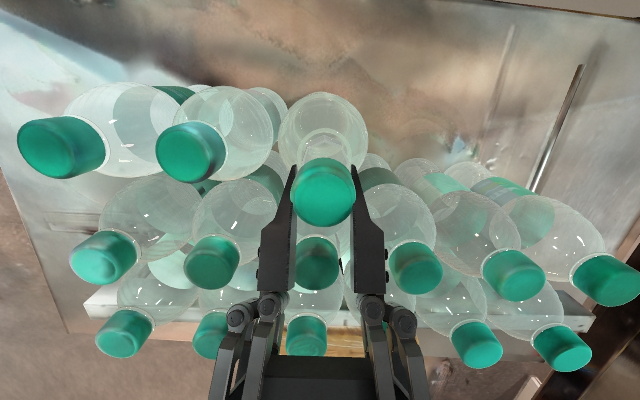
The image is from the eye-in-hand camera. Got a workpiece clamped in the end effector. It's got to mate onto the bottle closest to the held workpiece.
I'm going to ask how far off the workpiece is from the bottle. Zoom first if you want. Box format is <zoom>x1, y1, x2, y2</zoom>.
<zoom>260, 80, 410, 230</zoom>
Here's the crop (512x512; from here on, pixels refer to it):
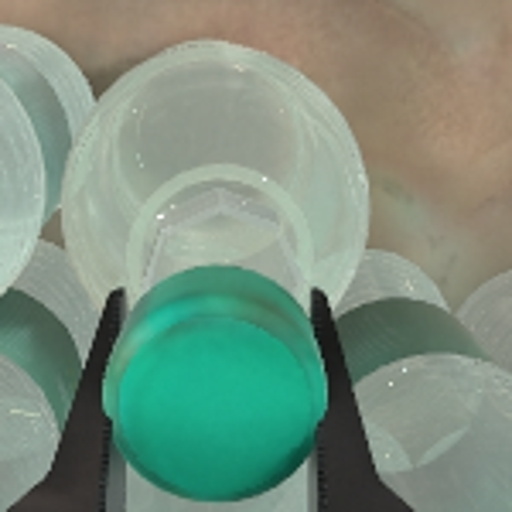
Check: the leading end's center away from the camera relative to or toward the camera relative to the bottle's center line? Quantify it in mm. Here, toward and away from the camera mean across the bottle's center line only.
10.0 mm away
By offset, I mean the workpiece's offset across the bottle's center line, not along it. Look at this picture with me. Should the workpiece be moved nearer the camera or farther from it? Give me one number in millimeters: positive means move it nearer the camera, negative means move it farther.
+10.0 mm
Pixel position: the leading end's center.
(217, 363)
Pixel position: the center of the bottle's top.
(223, 286)
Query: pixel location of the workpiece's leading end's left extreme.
(117, 372)
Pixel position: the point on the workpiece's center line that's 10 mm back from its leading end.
(215, 388)
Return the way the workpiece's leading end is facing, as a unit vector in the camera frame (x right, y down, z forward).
[0.04, -0.39, 0.92]
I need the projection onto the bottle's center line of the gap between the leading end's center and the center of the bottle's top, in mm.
7.0
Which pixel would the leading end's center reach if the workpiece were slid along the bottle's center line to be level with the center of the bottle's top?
(216, 348)
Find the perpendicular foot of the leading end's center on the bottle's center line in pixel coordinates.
(224, 299)
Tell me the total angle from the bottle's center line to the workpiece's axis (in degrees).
3.3
